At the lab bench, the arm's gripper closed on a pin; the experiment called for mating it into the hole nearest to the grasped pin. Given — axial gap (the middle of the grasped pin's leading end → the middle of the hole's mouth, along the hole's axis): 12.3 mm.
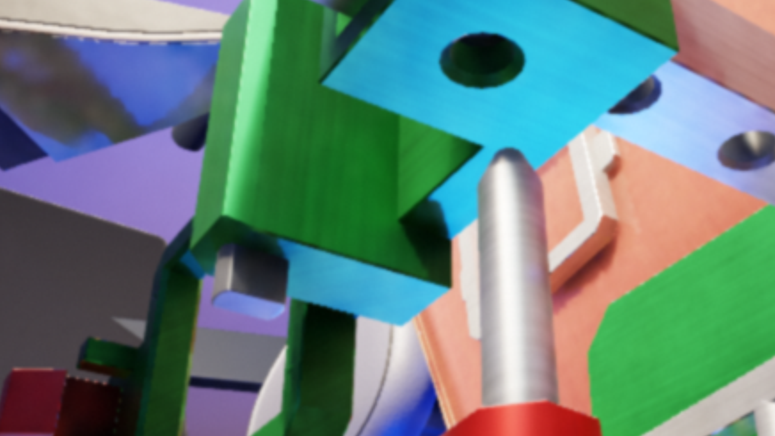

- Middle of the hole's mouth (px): (482, 59)
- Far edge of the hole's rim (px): (483, 82)
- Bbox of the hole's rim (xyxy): [447, 36, 516, 81]
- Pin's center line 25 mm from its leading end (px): (520, 394)
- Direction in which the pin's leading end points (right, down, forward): [-0.06, -0.73, 0.68]
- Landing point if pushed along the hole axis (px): (502, 55)
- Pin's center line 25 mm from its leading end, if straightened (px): (522, 410)
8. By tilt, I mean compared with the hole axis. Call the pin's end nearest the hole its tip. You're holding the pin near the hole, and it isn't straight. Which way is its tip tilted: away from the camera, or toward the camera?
away
